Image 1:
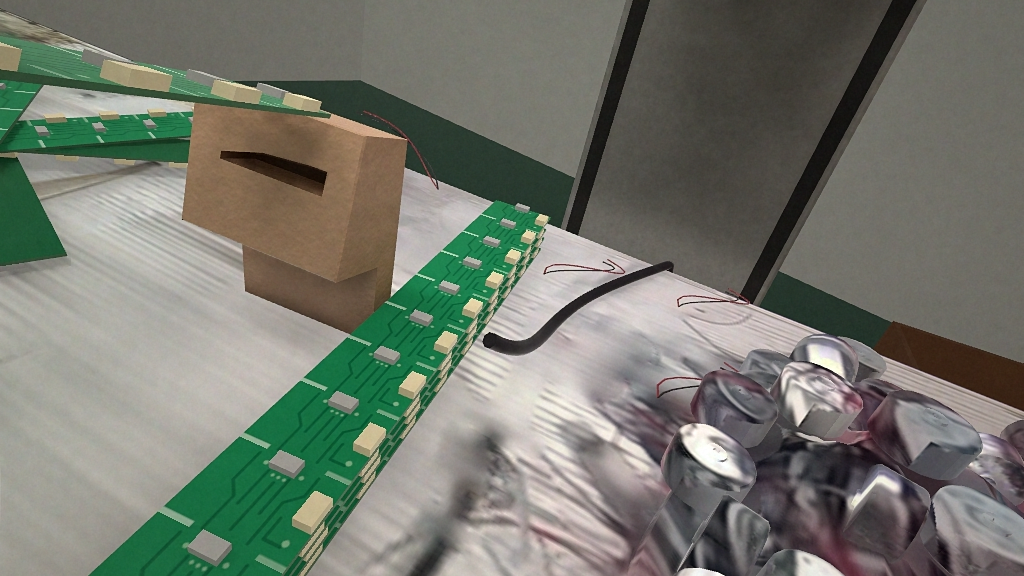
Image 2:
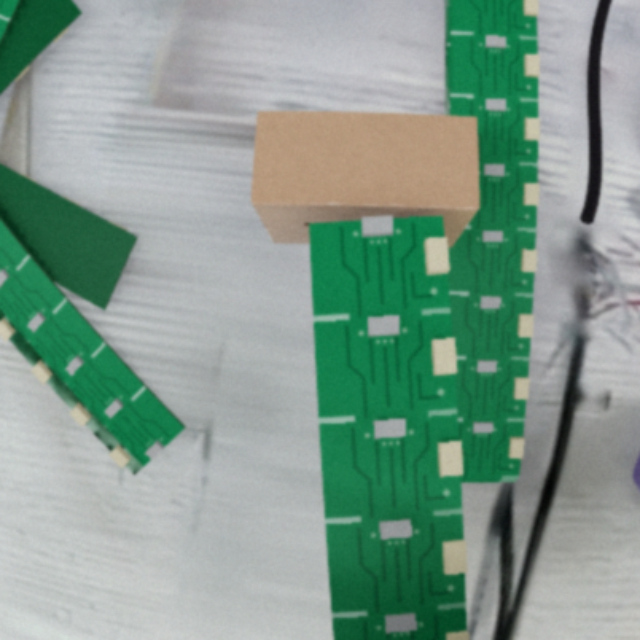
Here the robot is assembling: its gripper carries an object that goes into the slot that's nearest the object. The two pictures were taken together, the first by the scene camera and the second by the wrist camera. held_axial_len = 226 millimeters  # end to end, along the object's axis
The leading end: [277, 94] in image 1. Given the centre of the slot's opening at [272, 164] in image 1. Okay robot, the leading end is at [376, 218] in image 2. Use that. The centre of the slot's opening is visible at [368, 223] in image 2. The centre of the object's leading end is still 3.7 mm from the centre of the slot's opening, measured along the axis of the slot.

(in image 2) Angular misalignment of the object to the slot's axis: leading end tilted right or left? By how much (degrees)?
Left, 5°
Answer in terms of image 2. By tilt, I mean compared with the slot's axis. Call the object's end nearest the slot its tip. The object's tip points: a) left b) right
a
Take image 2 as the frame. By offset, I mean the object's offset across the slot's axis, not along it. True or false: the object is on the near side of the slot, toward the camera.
True
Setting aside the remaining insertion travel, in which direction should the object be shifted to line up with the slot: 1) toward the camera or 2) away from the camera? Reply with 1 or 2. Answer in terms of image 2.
2
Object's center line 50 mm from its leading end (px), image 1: [95, 62]
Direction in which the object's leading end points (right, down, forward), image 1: [0.18, -0.24, 0.95]
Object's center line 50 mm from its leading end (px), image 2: [390, 441]
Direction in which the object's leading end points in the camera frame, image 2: [-0.06, -0.99, 0.12]
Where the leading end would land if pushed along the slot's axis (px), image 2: [376, 202]
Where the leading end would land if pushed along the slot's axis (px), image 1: [287, 96]
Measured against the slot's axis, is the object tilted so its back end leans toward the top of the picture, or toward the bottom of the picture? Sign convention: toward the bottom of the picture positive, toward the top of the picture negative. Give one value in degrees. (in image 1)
+1
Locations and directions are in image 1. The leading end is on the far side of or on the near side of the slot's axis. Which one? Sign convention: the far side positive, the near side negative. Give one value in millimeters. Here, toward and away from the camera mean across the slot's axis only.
-5.5
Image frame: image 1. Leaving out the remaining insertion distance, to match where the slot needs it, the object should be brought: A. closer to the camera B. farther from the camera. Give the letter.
B
